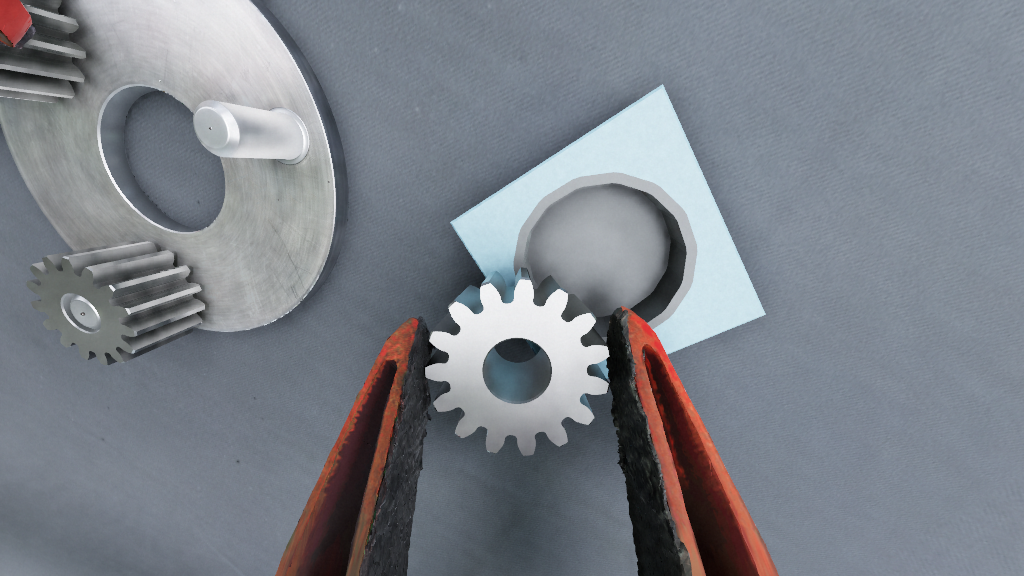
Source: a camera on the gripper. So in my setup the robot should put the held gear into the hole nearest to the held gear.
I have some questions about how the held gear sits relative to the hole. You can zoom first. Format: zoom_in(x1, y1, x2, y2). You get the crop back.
zoom_in(290, 86, 780, 576)
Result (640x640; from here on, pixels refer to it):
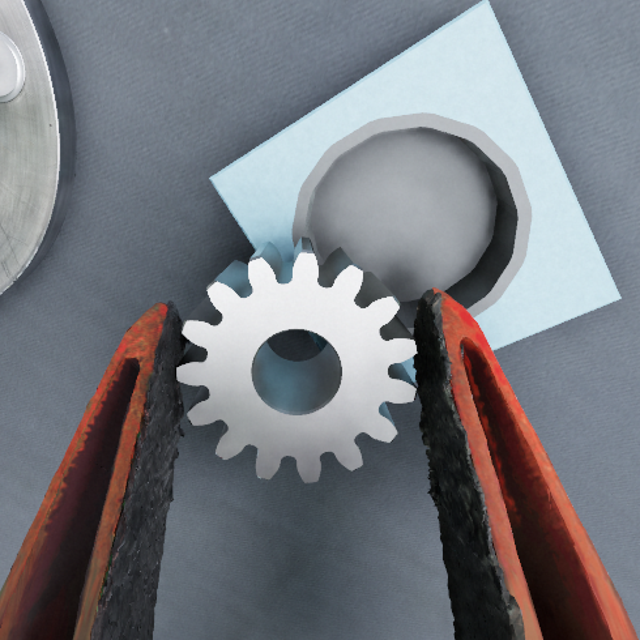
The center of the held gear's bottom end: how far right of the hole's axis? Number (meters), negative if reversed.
-0.0230
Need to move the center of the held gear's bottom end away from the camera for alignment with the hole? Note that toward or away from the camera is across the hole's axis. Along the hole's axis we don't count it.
No
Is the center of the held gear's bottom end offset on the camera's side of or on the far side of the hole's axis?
Far side
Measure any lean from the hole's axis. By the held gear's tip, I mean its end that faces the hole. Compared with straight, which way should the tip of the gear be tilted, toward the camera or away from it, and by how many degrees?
Toward the camera, 11°
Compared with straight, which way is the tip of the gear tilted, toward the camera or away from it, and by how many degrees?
Away from the camera, 11°
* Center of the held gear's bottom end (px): (297, 329)
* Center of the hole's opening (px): (406, 235)
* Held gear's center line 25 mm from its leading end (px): (296, 372)
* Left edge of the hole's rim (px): (303, 230)
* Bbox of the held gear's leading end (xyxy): [205, 236, 389, 415]
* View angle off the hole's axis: 17°
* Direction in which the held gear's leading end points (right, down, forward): [0.02, -0.15, 0.99]
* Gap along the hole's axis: 0.0063 m
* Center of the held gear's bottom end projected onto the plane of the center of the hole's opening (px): (300, 317)
